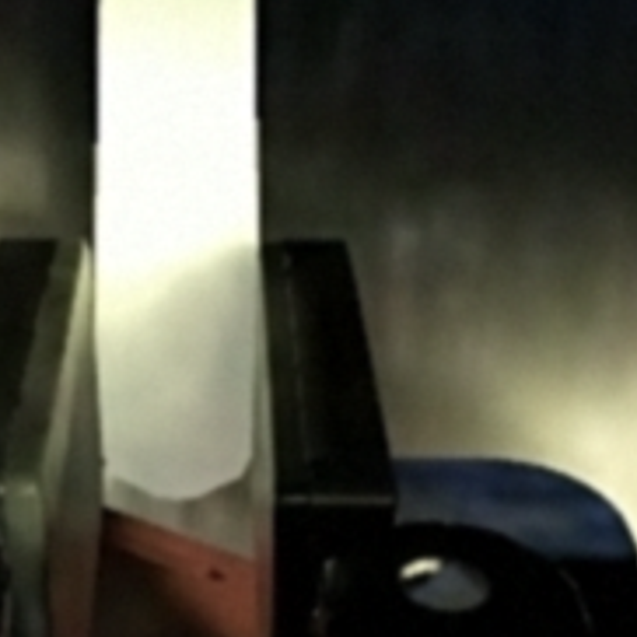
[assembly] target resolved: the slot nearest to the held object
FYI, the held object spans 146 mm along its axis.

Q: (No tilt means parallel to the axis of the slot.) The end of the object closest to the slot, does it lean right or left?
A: It leans right.
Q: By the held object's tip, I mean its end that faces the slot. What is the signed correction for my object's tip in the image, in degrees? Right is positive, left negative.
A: -22°
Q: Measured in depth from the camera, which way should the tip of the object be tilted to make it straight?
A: Toward the camera
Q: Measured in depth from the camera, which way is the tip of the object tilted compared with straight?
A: Away from the camera
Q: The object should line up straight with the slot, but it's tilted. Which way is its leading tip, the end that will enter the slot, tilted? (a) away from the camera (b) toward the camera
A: a
